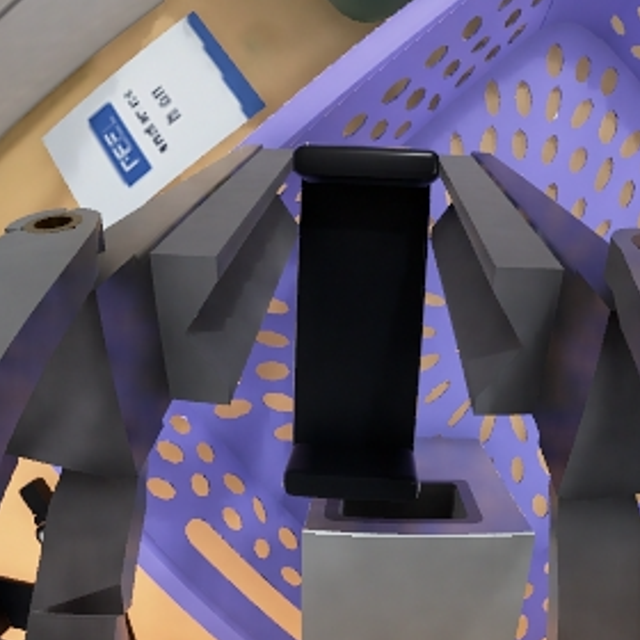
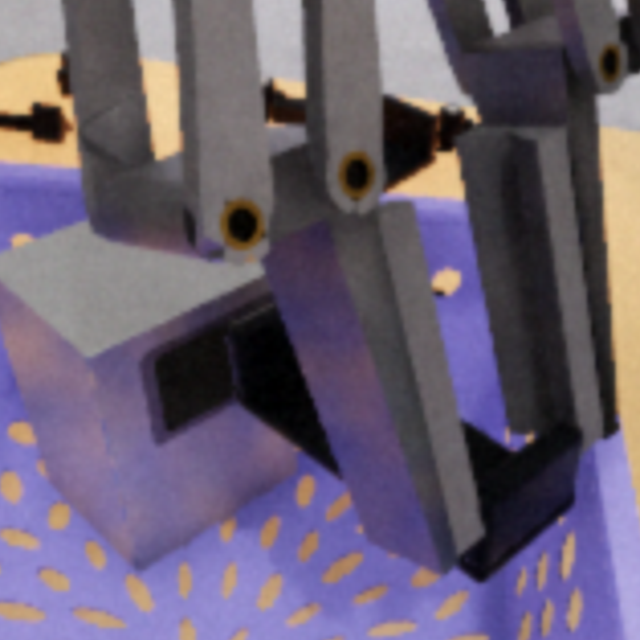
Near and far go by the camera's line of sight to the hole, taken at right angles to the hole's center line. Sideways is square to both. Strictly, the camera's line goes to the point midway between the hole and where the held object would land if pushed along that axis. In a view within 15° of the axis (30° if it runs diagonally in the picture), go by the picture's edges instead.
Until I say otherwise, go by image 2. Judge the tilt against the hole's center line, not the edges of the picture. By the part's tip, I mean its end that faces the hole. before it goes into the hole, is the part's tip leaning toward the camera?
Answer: no
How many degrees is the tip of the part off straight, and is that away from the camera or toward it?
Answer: 4°, away from the camera
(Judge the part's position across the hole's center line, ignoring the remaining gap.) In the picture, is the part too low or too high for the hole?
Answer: It's too high in the picture.
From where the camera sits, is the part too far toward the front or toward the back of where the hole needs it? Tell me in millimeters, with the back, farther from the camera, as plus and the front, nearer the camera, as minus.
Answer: +1 mm
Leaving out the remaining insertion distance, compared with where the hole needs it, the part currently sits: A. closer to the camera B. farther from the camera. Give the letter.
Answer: B
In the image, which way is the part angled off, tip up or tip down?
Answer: Tip down
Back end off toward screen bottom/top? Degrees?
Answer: Toward screen top, 2°
